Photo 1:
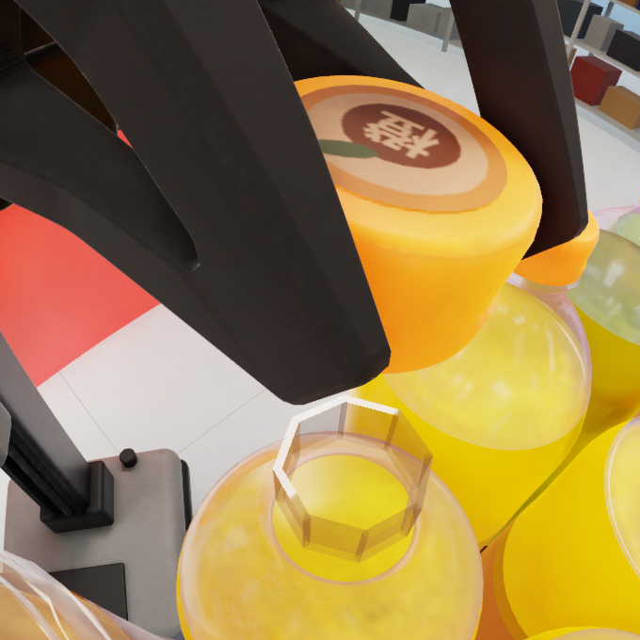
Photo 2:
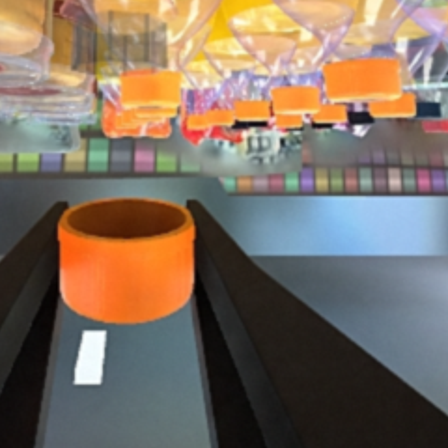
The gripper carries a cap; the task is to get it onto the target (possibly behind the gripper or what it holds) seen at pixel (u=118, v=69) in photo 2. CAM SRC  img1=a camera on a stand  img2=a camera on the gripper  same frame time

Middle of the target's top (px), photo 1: (354, 461)
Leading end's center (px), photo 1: (359, 256)
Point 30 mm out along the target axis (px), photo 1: (380, 337)
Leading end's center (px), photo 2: (126, 216)
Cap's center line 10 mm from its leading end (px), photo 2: (126, 261)
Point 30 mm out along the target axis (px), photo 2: (116, 186)
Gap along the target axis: 36 mm
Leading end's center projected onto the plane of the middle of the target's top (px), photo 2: (128, 64)
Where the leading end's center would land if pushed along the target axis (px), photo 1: (336, 423)
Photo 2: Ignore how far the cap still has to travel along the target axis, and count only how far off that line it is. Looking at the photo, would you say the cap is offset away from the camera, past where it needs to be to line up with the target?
No
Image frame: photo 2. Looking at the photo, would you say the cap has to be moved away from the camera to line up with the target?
Yes
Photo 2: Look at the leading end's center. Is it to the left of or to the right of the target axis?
Right
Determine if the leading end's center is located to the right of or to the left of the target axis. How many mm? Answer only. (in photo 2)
3 mm right
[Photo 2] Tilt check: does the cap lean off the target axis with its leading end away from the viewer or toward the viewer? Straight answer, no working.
Toward
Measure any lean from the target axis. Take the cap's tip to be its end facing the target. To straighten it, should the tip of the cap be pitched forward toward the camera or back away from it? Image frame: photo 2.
The tip should be pitched back away from the camera.
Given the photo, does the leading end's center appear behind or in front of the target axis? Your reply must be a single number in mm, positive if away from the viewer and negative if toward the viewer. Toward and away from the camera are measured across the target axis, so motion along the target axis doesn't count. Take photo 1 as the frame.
7
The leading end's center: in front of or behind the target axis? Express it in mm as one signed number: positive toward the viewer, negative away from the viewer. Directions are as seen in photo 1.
-7
